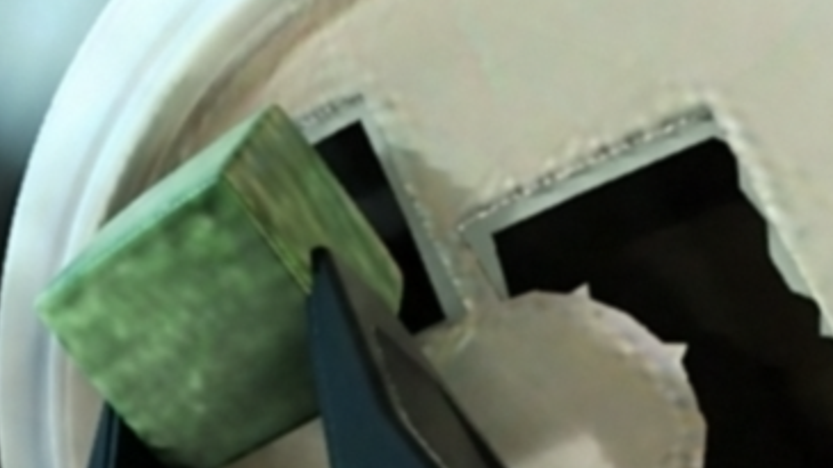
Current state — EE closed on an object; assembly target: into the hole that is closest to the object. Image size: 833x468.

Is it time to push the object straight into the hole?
Not yet. Tilt the object's rear end 20.7° up in the image and 8.9° farther from the camera, pivoting on its leading end. Twist it 3.8° clockwise, as seen from its rear end. Shift the object 2.7 mm down in the image and 2.4 mm closer to the camera. Then slide it straight in.

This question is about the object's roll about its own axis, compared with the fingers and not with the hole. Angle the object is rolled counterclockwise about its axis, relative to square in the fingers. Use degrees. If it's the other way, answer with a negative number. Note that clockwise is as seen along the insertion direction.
-1.5

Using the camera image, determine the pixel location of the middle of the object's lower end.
(256, 246)

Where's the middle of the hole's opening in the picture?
(299, 261)

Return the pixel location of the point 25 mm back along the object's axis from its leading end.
(209, 327)

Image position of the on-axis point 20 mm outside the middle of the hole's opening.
(240, 269)

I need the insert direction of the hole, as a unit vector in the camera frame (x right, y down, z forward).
[0.45, -0.12, 0.88]

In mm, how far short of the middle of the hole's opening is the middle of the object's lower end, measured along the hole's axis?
9.2 mm

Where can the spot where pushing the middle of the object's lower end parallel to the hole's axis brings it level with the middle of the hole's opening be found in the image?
(282, 244)

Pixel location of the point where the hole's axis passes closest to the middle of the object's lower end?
(274, 264)
